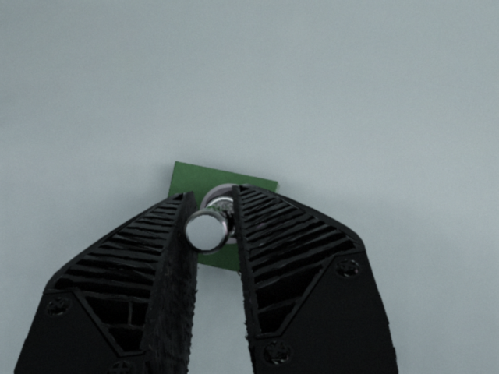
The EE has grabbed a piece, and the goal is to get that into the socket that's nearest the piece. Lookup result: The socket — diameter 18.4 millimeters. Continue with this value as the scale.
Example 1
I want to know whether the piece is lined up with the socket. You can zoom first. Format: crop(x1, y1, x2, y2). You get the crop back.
crop(160, 150, 280, 270)
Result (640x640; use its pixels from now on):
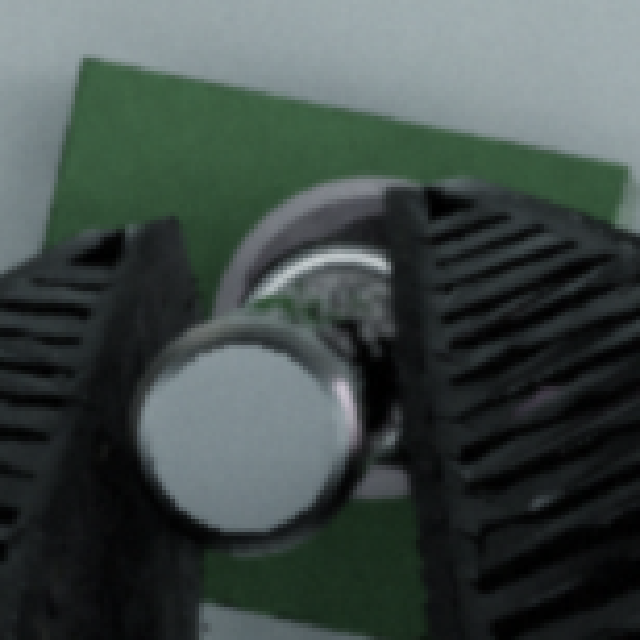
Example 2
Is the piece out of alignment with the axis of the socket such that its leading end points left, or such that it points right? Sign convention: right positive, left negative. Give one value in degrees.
-3
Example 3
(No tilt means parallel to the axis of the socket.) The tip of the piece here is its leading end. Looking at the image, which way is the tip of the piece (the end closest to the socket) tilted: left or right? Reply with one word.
left
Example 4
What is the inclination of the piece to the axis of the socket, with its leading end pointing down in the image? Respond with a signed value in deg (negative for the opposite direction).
-4
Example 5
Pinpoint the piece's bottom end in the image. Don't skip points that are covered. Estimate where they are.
(346, 351)
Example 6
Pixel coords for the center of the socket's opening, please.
(369, 336)
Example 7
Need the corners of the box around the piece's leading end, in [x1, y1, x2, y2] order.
[232, 236, 461, 466]
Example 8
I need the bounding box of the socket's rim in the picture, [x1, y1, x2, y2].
[231, 196, 509, 478]
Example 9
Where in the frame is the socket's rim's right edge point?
(510, 336)
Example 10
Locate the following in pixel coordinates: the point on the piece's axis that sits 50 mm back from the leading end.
(262, 423)
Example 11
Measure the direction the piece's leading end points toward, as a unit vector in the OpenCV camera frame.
[0.03, -0.01, 1.00]
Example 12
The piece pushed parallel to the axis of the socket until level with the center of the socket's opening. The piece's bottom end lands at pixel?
(352, 351)
